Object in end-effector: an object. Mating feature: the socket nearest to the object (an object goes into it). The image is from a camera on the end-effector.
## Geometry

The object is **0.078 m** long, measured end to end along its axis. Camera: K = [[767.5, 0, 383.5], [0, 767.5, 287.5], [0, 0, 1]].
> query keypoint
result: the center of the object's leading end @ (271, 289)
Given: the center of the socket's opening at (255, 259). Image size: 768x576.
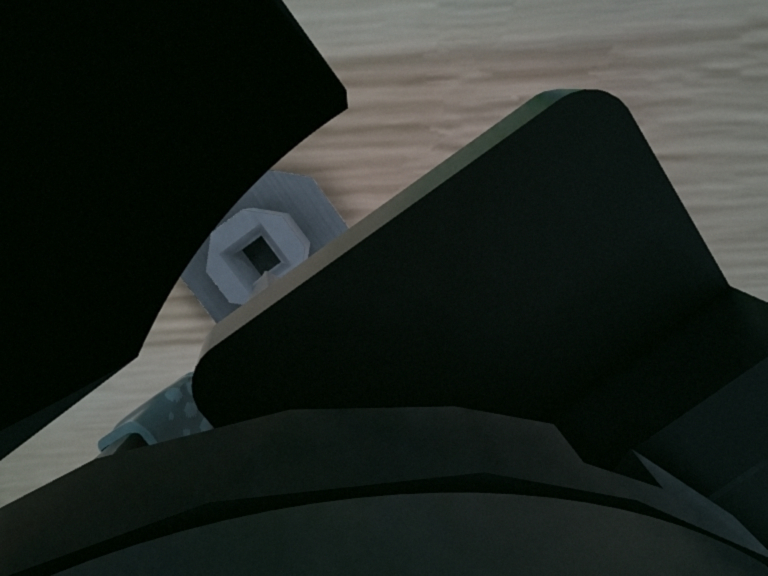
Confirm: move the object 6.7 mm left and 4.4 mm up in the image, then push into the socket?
Not yet. Tilt the object's rear end 8.8° left and 13.3° up in the image, pivoting on its leading end. Twist it 21.6° clockwise, as seen from its rear end. Then make that move, and push it straight in.
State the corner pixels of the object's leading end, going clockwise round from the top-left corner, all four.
(265, 268), (293, 283), (276, 310), (248, 295)
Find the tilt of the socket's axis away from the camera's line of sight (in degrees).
8.9°
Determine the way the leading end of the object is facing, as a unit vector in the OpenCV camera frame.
[-0.19, -0.35, 0.92]
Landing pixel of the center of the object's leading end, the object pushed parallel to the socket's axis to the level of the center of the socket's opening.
(282, 276)
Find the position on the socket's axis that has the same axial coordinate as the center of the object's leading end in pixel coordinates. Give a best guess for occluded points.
(240, 269)
